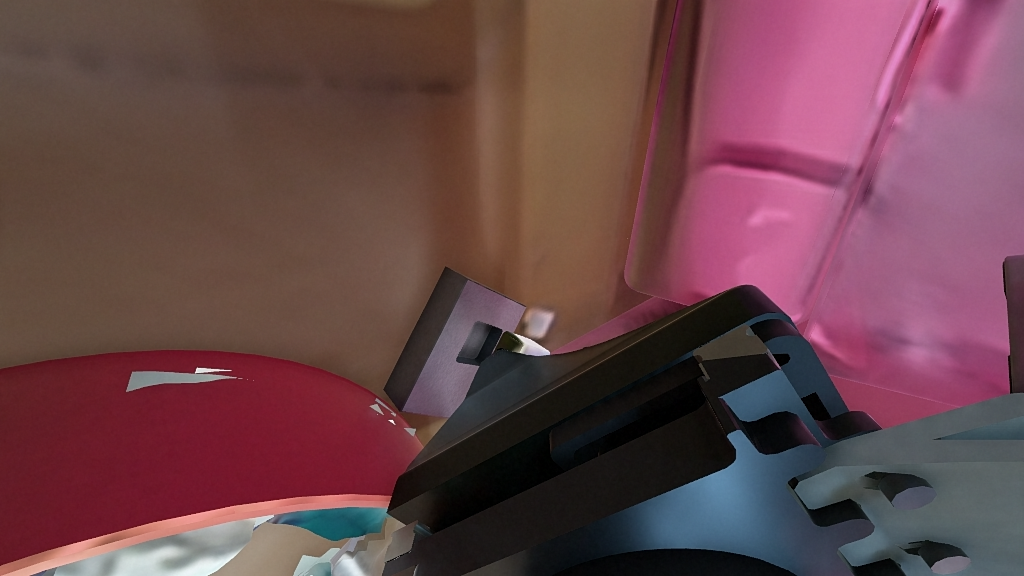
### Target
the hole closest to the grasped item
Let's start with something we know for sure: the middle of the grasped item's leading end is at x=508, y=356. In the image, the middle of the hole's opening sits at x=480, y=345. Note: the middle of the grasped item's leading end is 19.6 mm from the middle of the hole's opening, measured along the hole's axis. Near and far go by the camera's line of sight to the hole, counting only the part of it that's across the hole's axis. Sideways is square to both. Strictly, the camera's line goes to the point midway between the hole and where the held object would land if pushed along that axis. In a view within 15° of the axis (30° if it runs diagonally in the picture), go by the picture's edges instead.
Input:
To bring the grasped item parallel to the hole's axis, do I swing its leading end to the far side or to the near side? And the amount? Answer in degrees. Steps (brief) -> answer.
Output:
Leading end at x=508, y=356
10 mm back along its center line: x=520, y=365
If it were straight, that would be at x=521, y=365
The difference has a component of 1.0 px to the near side
At about 1.43 px/mm, that's 1.0 / 1.43 = 0.7 mm
Its rear end leans asin(0.7 / 10) = 4° that way, so its leading end points to the far side
Answer: 4 degrees to the near side
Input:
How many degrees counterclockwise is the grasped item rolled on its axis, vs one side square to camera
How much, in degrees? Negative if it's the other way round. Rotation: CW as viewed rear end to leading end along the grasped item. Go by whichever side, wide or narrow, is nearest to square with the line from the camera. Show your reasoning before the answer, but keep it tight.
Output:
Across its leading end, its midline runs from x=498, y=377 to x=519, y=334
Square to the camera, that would run from x=494, y=375 to x=522, y=336
So it's rolled about 13° counterclockwise
Answer: 13
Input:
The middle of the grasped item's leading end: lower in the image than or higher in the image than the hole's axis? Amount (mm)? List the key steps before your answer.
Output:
Leading end at x=508, y=356, hole at x=480, y=345
Gap along the axis ≈ 19.6 mm
Pushed straight in, it lands at x=485, y=339
Its miss has a component of 7.7 px toward the top of the picture
Scale that way ≈ 1.99 px/mm
Offset = 7.7 / 1.99 = 3.9 mm
Answer: 3.9 mm higher
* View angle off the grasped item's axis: 44 degrees
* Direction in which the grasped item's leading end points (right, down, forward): [-0.57, -0.27, 0.78]
